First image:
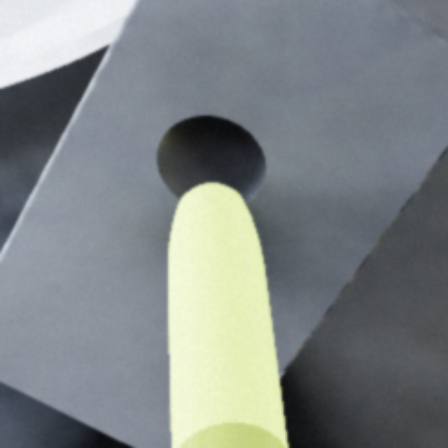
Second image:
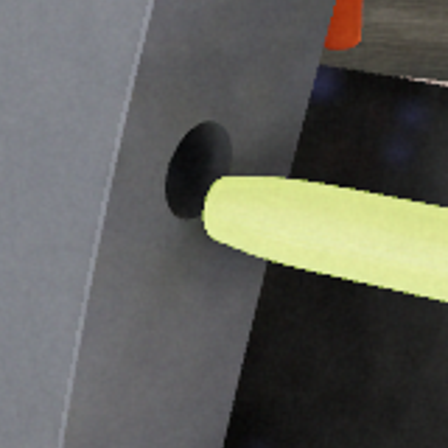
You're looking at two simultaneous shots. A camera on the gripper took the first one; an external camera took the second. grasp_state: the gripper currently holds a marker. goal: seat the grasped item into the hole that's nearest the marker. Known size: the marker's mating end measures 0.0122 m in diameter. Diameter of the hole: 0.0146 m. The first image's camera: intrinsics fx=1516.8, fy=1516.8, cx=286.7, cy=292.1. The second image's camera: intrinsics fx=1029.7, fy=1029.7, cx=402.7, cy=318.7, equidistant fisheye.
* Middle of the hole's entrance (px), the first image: (211, 164)
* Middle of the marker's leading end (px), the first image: (211, 208)
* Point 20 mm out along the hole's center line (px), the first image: (181, 249)
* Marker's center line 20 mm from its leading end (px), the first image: (217, 296)
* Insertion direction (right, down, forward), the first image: [0.14, -0.58, 0.80]
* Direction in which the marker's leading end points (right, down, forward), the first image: [-0.08, -0.58, 0.81]
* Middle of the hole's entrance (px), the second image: (199, 170)
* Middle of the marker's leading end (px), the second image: (215, 206)
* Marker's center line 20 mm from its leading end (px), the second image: (345, 233)
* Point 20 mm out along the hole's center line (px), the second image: (315, 214)
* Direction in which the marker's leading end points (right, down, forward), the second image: [-0.95, -0.22, 0.22]
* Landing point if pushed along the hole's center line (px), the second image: (203, 201)
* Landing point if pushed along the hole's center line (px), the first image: (214, 200)
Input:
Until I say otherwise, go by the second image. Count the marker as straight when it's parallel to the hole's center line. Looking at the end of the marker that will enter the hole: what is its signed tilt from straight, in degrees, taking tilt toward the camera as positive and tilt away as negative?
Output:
9°
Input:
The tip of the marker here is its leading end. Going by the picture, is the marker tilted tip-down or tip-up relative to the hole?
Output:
tip-down
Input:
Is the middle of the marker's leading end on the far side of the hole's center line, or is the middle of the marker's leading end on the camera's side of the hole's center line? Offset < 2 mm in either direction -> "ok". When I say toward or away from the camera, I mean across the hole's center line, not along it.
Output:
Far side
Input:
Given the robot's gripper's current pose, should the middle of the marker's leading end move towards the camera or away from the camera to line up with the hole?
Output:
Towards
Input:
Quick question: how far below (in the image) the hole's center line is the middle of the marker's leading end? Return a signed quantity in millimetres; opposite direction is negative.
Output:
3.9
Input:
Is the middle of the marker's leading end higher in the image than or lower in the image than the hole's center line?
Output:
Lower
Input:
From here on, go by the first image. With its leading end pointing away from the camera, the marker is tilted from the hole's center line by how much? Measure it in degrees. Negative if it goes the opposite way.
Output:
4
